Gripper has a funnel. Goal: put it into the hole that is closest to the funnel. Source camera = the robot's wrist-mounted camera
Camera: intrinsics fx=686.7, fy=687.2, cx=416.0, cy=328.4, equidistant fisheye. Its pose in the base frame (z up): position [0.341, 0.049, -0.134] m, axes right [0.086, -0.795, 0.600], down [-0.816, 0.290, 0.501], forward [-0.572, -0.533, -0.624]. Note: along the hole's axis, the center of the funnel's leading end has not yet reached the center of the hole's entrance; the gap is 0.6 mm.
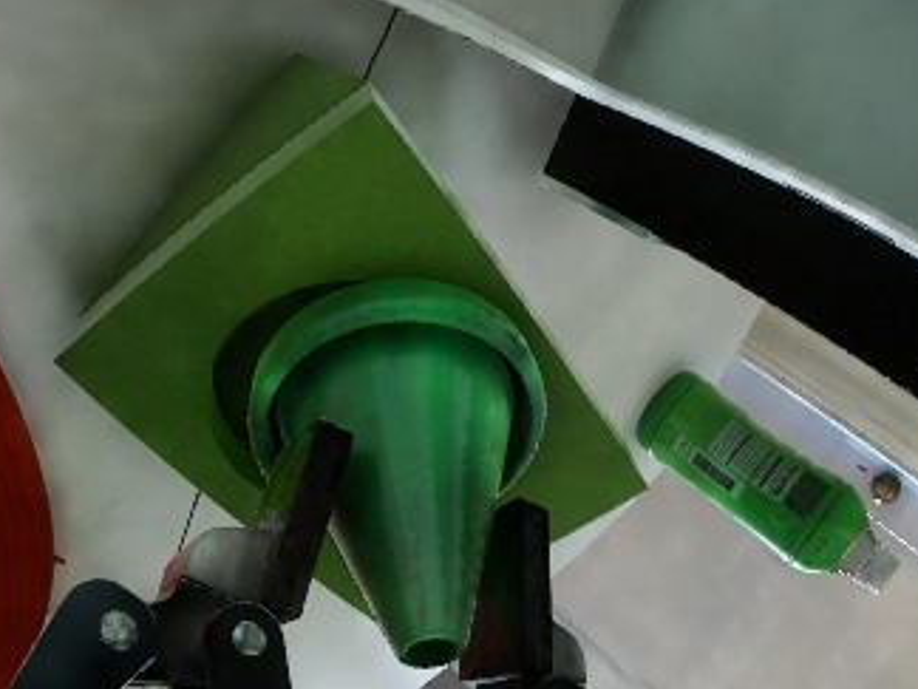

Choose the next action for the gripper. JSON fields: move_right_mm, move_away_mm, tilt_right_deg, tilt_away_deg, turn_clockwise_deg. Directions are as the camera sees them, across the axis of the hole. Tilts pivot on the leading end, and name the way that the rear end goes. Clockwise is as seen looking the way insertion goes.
{"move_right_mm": -11.2, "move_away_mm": 0.9, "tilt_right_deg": 0, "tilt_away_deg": -1, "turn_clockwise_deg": 0}
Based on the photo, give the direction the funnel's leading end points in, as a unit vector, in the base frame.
[-0.08, -0.51, -0.85]
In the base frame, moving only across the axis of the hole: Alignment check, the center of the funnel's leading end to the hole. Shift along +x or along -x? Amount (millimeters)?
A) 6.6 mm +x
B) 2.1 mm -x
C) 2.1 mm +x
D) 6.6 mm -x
B
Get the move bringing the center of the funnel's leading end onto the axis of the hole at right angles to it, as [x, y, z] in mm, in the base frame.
[-2.1, 9.5, -5.6]
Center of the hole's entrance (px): (350, 412)
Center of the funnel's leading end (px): (396, 406)
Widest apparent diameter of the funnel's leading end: 286 px
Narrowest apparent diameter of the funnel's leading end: 229 px
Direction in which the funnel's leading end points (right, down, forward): [-0.11, -0.51, 0.85]
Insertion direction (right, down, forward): [-0.10, -0.50, 0.86]
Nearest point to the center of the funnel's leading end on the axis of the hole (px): (350, 413)
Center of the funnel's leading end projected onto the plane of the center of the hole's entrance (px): (395, 405)
